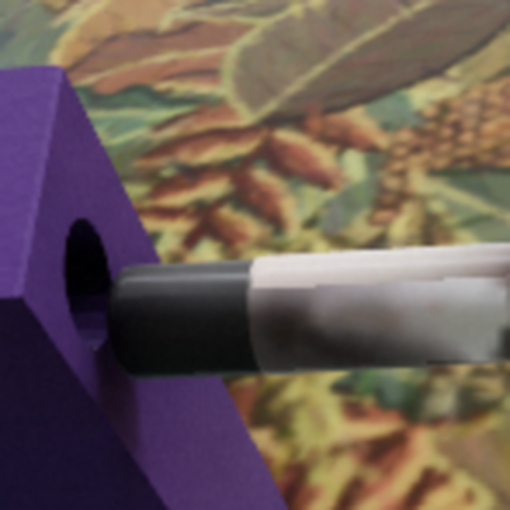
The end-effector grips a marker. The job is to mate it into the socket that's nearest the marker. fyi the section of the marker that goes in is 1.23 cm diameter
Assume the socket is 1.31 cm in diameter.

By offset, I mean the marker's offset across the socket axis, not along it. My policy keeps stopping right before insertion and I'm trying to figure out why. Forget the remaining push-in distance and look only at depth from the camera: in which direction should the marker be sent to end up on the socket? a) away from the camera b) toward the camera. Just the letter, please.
b

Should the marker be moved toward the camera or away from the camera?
toward the camera

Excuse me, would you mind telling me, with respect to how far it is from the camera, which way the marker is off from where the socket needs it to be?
Too far from the camera

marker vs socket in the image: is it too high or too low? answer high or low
low

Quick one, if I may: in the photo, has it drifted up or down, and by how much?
Down, 4.3 mm

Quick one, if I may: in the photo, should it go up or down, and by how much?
Up, 4.3 mm
